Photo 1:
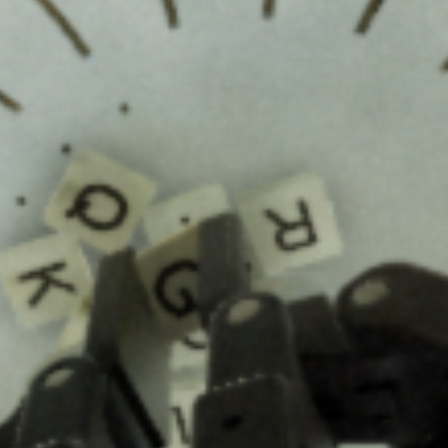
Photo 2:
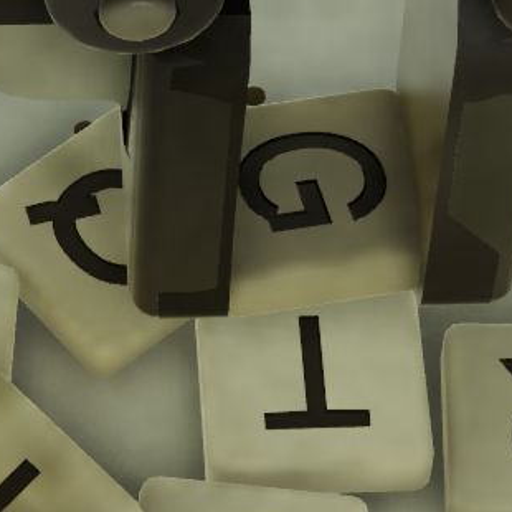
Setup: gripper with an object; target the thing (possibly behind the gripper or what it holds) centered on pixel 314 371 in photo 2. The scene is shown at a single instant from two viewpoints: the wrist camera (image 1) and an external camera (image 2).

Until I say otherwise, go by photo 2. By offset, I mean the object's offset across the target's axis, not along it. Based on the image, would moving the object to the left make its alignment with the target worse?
Yes

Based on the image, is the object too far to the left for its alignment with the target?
Yes

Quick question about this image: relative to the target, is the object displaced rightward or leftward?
It's displaced leftward.

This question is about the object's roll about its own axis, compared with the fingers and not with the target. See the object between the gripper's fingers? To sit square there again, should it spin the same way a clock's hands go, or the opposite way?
It should spin the same way as a clock's hands, by 10°.

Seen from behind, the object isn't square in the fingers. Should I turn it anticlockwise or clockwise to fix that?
clockwise

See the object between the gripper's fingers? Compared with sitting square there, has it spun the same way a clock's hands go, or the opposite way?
It has spun the opposite way to a clock's hands, by 10°.

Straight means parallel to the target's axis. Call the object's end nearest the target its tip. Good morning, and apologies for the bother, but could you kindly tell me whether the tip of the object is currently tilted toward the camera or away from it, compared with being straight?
Toward

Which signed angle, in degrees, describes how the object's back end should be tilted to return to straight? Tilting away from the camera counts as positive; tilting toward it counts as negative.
-8°

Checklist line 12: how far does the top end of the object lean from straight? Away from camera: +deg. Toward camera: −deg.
8°

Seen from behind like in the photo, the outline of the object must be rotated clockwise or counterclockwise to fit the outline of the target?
clockwise

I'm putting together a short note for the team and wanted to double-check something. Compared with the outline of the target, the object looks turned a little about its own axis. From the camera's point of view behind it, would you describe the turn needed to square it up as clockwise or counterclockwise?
Clockwise

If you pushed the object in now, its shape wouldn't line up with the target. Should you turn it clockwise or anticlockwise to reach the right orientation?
Turn it clockwise.
